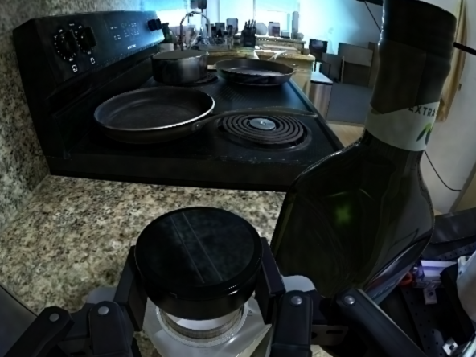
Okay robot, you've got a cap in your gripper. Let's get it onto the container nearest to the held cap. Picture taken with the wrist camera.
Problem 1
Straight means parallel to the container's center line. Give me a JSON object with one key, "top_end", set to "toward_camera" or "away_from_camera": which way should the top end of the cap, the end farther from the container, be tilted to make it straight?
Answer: {"top_end": "toward_camera"}
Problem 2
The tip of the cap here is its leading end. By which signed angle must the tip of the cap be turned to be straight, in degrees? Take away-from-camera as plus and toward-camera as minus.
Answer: +8°
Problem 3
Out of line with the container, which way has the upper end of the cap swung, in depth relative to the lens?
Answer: Away from the lens
